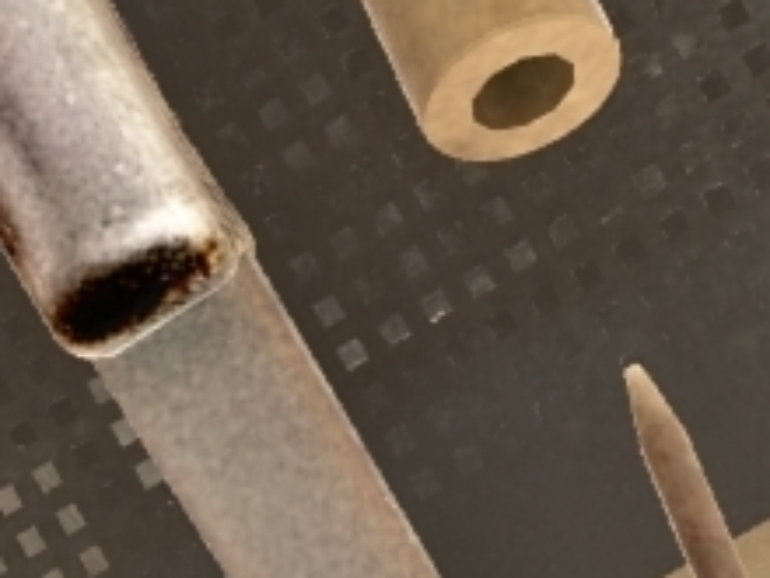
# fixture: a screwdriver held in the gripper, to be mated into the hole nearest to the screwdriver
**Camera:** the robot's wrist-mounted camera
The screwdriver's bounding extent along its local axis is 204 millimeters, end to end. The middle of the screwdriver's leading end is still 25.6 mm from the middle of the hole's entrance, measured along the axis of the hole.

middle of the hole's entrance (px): [523, 92]
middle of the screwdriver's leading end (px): [633, 370]
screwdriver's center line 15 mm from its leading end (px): [689, 506]
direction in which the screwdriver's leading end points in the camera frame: [-0.34, -0.79, 0.51]
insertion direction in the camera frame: [-0.41, -0.83, 0.37]
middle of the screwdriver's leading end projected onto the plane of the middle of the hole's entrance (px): [523, 144]
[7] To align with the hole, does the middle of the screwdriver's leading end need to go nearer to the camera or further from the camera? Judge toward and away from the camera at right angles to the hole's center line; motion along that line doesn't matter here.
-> nearer
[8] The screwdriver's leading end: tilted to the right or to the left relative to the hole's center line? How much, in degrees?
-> right, 3°
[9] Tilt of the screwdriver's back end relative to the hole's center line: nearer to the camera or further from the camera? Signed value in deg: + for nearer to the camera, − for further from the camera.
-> 9
